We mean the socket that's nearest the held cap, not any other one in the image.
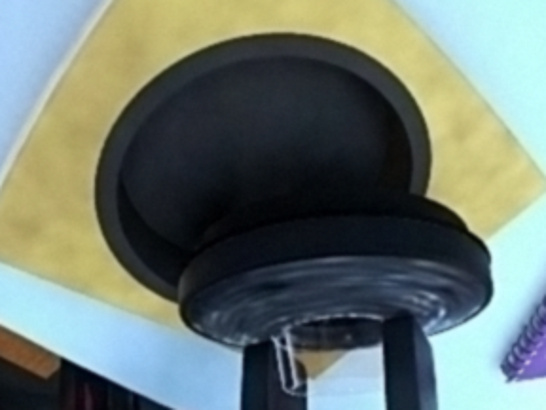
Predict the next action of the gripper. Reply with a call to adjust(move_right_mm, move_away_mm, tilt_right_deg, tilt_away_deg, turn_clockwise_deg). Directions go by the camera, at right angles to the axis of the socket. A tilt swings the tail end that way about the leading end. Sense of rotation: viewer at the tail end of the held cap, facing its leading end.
adjust(-10.4, -12.4, 14, -21, 0)
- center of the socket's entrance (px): [269, 197]
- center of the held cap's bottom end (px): [333, 257]
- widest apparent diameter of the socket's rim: 301 px
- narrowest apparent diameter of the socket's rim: 240 px
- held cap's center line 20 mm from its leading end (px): [338, 333]
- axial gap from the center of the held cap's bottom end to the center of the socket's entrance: 15.8 mm
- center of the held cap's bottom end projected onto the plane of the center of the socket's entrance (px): [318, 219]
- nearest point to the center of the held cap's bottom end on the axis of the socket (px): [281, 236]
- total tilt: 25 deg
